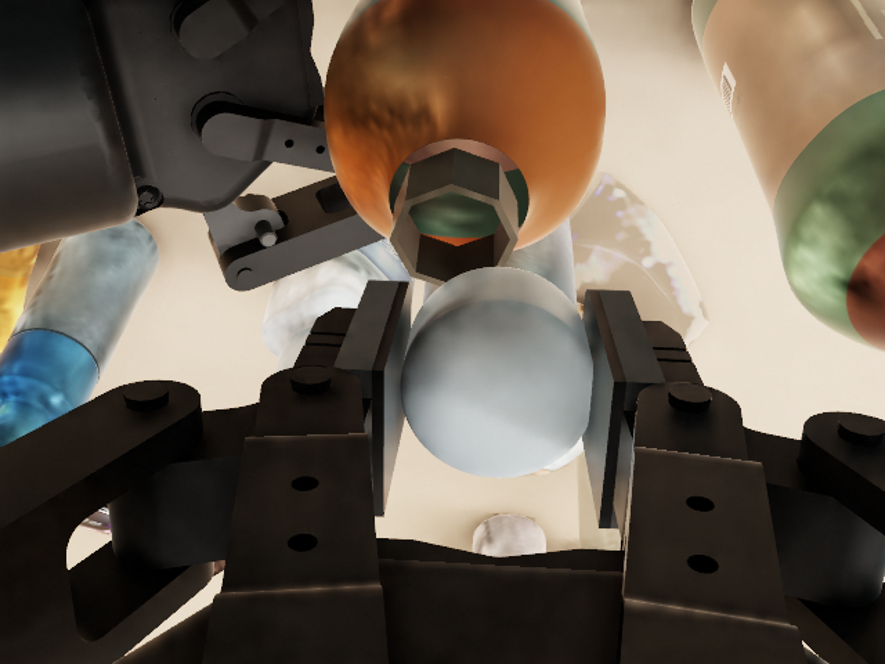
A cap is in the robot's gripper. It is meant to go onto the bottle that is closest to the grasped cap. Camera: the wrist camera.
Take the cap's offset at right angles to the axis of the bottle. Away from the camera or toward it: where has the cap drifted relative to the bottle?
Away from it

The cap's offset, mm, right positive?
8.5 mm

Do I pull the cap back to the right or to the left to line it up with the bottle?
left

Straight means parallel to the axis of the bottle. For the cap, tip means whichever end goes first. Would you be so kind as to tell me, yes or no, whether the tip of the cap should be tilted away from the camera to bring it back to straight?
No

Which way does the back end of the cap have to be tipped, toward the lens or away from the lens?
Away from the lens
